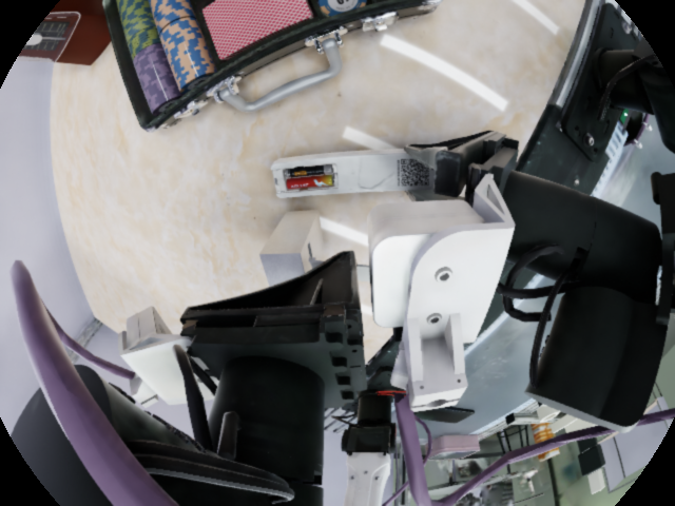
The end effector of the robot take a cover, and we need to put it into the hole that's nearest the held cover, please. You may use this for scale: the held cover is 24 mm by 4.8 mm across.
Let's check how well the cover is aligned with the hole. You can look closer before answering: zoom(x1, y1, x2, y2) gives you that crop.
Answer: zoom(280, 230, 390, 340)
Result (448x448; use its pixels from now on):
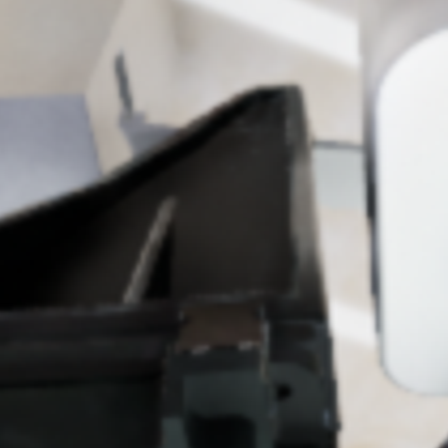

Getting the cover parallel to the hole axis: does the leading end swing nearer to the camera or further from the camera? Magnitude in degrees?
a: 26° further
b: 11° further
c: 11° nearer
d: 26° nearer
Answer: c

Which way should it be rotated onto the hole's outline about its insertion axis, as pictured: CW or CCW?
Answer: CW

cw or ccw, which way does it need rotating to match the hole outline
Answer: cw

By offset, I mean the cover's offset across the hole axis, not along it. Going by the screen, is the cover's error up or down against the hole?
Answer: The error is down on the screen.

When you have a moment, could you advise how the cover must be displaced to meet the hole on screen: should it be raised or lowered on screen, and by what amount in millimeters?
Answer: Raised, 9.1 mm

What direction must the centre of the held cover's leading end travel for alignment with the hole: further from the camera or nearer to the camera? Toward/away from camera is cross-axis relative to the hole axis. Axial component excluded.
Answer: Further
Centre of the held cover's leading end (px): (137, 149)
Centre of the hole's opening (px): (127, 106)
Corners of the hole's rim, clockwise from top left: (121, 43), (140, 145), (133, 166), (113, 63)
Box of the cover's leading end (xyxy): [114, 107, 158, 187]
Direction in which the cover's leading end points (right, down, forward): [-0.94, -0.07, 0.34]
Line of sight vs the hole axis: 76°
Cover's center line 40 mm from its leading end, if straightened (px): (334, 145)
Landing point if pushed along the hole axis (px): (109, 149)
